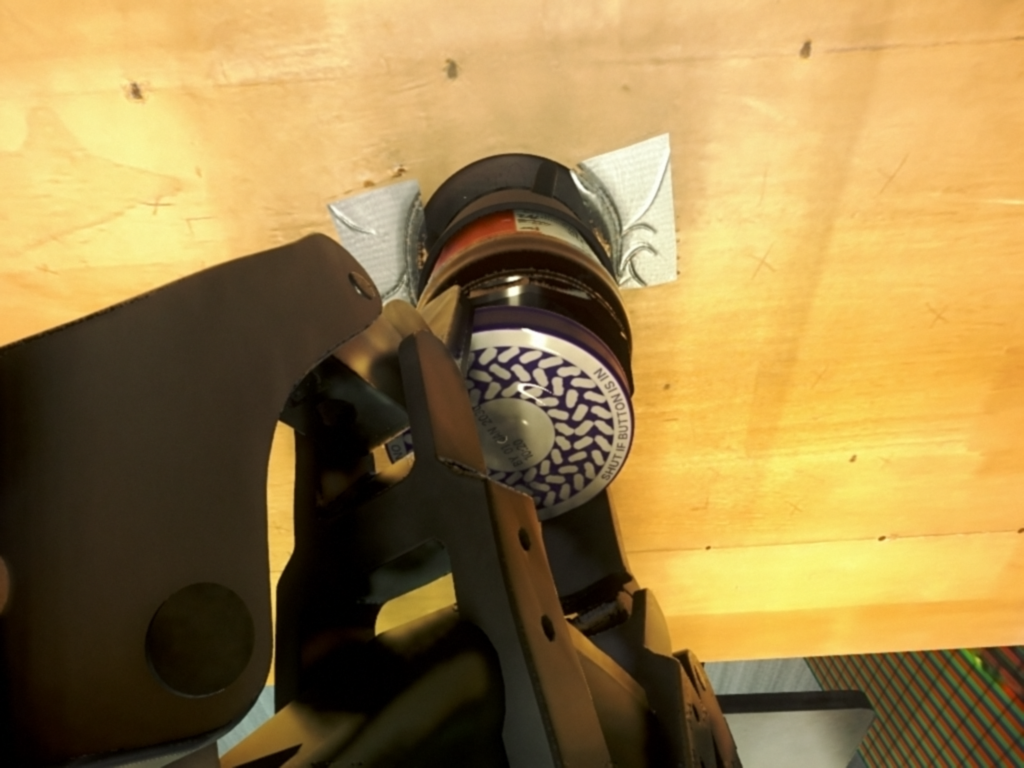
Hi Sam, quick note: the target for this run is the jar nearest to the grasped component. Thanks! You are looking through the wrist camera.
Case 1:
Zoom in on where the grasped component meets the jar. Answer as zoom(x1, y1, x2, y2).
zoom(330, 180, 750, 600)
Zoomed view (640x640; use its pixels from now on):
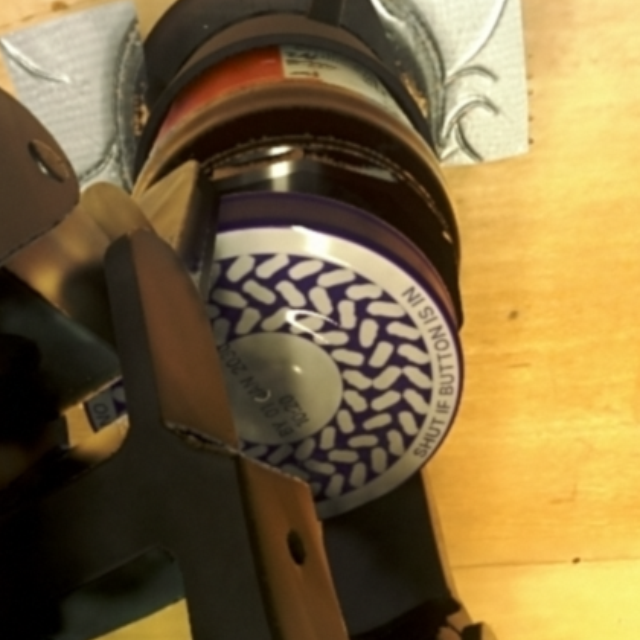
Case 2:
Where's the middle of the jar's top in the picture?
(298,321)
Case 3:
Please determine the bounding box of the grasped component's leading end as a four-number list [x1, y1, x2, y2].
[85, 190, 457, 493]
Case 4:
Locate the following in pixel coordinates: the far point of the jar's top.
(305,451)
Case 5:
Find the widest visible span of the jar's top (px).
332 px
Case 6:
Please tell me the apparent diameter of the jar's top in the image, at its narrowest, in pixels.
288 px
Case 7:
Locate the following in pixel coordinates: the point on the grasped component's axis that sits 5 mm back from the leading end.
(271,379)
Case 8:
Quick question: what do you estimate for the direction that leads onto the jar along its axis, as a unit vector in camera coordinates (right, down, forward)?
[-0.02, -0.48, 0.88]
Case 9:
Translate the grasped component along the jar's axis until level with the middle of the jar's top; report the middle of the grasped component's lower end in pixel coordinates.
(271,351)
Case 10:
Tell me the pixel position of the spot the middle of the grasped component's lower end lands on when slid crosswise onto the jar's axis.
(299,330)
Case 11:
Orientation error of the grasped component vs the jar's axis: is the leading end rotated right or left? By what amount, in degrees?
Right, 1.2 degrees
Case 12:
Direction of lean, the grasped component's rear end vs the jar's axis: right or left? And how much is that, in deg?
Left, 1.2 degrees
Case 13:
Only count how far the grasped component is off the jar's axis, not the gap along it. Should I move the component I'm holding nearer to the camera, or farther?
I should move it nearer.
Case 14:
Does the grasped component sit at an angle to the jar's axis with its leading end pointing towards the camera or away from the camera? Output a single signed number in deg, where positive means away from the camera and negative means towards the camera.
-3.7
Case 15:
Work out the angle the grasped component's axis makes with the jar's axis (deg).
3.9 degrees
